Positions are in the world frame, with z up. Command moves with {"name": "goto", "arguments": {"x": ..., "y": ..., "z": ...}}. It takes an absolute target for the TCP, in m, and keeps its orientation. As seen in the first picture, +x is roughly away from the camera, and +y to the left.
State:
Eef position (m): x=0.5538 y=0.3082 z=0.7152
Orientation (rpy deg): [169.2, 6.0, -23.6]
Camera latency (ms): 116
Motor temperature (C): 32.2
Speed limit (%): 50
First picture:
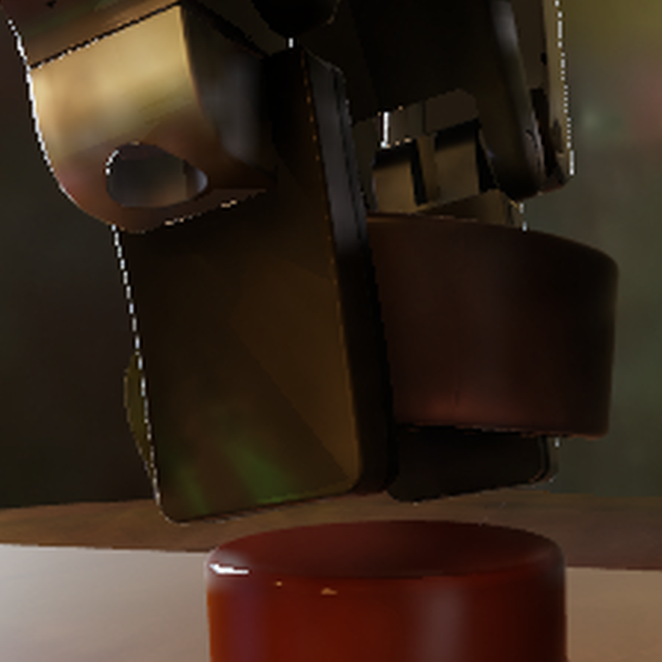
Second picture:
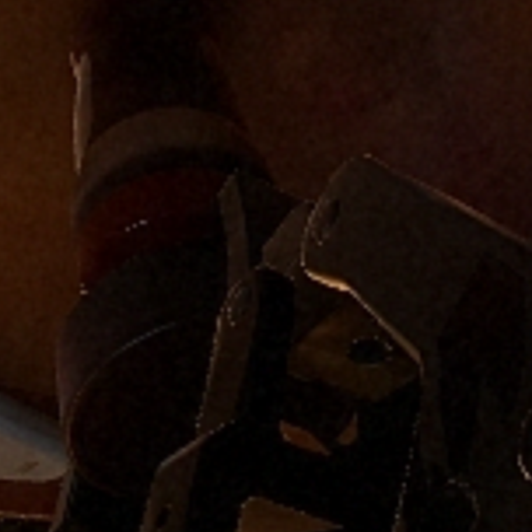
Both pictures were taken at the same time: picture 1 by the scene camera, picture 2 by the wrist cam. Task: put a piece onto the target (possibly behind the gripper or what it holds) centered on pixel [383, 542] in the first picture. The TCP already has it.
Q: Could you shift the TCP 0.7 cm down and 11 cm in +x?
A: {"name": "goto", "arguments": {"x": 0.6638, "y": 0.3082, "z": 0.7082}}
